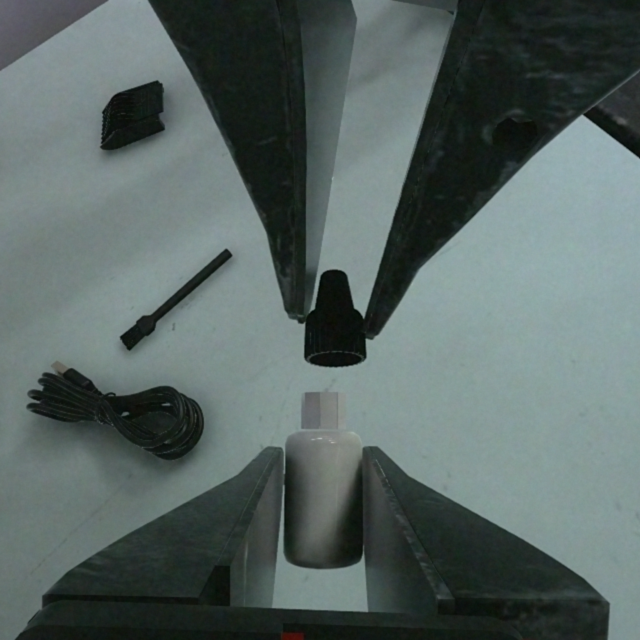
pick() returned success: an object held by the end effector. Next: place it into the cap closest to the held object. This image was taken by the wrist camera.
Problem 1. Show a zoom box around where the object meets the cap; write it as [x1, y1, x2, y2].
[210, 290, 470, 550]
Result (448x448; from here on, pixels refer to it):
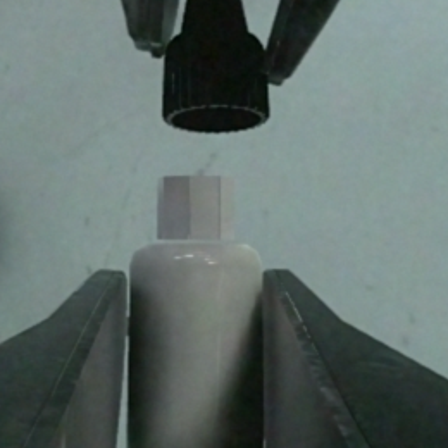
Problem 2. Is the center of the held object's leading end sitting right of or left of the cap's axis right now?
Left
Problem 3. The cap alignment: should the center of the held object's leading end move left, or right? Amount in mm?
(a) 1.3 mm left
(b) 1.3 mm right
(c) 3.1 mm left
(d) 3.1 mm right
d
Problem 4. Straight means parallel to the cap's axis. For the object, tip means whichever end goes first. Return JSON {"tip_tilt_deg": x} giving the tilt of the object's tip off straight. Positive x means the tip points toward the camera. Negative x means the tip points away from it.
{"tip_tilt_deg": 8}
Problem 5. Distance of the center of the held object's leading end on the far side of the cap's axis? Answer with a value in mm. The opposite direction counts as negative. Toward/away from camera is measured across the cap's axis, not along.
9.3
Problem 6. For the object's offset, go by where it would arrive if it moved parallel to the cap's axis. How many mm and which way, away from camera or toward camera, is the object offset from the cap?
9.3 mm away from the camera.
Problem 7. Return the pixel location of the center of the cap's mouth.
(216, 120)
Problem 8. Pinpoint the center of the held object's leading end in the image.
(195, 178)
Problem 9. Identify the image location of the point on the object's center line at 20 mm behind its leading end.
(195, 312)
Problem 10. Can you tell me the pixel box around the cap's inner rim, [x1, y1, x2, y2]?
[170, 106, 261, 132]
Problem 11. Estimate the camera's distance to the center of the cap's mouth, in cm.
13.7 cm
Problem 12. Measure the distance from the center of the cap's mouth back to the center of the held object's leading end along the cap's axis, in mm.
6.5
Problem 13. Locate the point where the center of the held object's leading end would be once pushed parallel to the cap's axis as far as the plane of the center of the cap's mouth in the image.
(195, 137)
